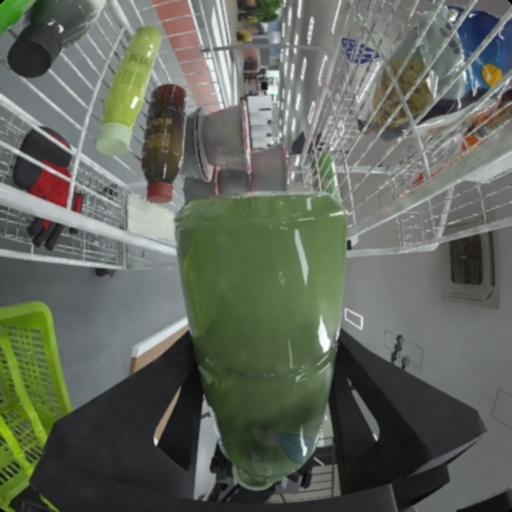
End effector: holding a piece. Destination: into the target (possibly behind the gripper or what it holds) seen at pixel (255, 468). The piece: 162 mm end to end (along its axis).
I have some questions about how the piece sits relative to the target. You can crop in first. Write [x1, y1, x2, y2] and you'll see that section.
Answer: [190, 370, 330, 510]
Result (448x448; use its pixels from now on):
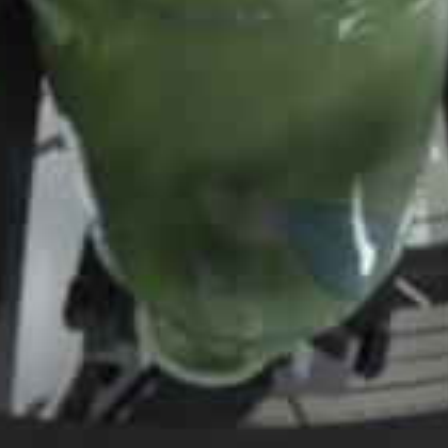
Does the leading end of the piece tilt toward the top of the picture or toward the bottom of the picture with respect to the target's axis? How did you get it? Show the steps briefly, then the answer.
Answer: Leading end at (254, 309)
50 mm back along its center line: (250, 188)
If it were straight, that would be at (250, 254)
The difference has a component of 69.1 px toward the top of the picture
At about 5.63 px/mm, that's 69.1 / 5.63 = 12.3 mm
Its rear end leans asin(12.3 / 50) = 14° that way, so its leading end points toward the bottom of the picture
Answer: down
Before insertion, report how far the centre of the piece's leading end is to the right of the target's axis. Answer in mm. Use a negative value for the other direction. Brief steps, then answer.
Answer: Leading end at (254, 309), target at (211, 315)
Gap along the axis ≈ 6.0 mm
Pushed straight in, it lands at (254, 314)
Its miss has a component of 43.8 px to the right
Scale that way ≈ 4.8 px/mm
Offset = 43.8 / 4.8 = 9.1 mm
Answer: 9.1
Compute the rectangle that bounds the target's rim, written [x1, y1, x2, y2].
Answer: [144, 257, 278, 373]
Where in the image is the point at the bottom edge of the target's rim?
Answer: (211, 375)
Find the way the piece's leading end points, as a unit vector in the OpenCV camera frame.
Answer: [0.05, 0.96, 0.28]
